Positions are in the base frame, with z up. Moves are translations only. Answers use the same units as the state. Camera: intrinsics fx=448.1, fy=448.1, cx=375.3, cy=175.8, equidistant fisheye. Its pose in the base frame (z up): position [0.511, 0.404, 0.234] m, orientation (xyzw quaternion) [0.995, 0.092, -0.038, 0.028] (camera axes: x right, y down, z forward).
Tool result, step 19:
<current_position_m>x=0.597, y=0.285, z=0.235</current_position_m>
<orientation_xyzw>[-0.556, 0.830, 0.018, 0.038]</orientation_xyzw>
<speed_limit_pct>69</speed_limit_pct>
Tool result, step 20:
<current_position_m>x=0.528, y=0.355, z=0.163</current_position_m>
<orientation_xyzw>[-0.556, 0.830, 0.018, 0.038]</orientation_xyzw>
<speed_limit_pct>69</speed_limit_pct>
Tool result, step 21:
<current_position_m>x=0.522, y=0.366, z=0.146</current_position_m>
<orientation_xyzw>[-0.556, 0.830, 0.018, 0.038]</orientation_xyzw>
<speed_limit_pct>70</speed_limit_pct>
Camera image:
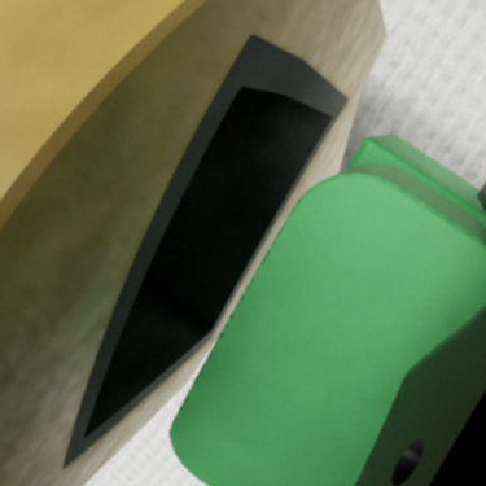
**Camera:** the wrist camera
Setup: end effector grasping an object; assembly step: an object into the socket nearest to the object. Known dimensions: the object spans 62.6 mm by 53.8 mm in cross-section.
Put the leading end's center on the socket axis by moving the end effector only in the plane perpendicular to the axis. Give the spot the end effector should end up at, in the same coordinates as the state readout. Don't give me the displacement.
x=0.521, y=0.364, z=0.151
